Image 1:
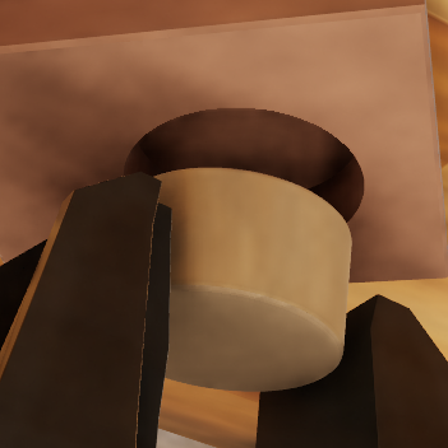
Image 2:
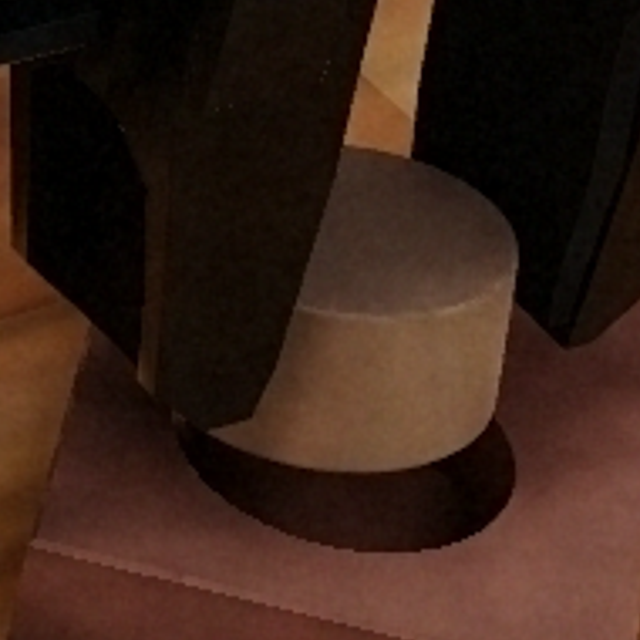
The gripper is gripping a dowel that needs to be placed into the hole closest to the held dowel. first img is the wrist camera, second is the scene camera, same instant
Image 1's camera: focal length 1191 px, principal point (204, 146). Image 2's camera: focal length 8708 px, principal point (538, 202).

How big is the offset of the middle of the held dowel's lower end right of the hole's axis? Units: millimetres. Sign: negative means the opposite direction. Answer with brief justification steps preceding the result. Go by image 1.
Leading end at (233, 228), hole at (243, 186)
Gap along the axis ≈ 3.9 mm
Pushed straight in, it lands at (235, 201)
Its miss has a component of 6.6 px left
Scale that way ≈ 8.65 px/mm
Offset = 6.6 / 8.65 = 0.8 mm
=> -0.8

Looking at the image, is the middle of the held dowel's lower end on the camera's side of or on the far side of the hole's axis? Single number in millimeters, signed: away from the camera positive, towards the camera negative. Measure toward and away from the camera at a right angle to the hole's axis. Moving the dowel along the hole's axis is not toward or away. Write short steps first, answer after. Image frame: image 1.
Image 1: leading end at (233, 228), hole at (243, 186)
Image 2: leading end at (325, 385), hole at (345, 442)
Let g be the gap along the axis, d the offset away from image 1's camera, and s the offset to the right in image 1
s ≈ -0.8 mm
In image 1 it looks 4.9 mm out along the axis: 0.8 g + 0.6 d = 4.9
In image 2 it looks -2.7 mm across the axis (right is positive): -0.98 d - 0.2 s = -2.7
Solving: g = 3.9 mm, d = 2.9 mm
=> 2.9

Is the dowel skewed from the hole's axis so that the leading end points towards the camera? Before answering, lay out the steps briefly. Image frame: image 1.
Leading end at (233, 228)
10 mm back along its center line: (222, 307)
If it were straight, that would be at (228, 303)
The difference has a component of 5.1 px away from the camera
At about 4.78 px/mm, that's 5.1 / 4.78 = 1.1 mm
Its back end leans asin(1.1 / 10) = 6° that way, so its leading end points towards the camera
=> yes

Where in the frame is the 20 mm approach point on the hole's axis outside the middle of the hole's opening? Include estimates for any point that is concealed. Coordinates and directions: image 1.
(233, 339)

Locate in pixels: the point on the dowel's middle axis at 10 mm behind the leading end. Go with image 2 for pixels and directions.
(341, 276)

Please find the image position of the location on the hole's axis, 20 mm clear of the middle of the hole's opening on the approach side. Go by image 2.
(397, 240)

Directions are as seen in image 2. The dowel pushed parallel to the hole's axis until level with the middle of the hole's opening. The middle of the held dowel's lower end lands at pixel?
(314, 424)

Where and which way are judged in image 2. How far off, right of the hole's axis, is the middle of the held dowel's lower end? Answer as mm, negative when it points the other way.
-2.7

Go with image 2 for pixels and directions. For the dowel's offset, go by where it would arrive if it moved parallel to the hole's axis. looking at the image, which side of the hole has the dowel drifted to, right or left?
left

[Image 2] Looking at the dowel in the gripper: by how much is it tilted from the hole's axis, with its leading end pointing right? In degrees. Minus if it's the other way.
5

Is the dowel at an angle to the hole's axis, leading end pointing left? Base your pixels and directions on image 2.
no
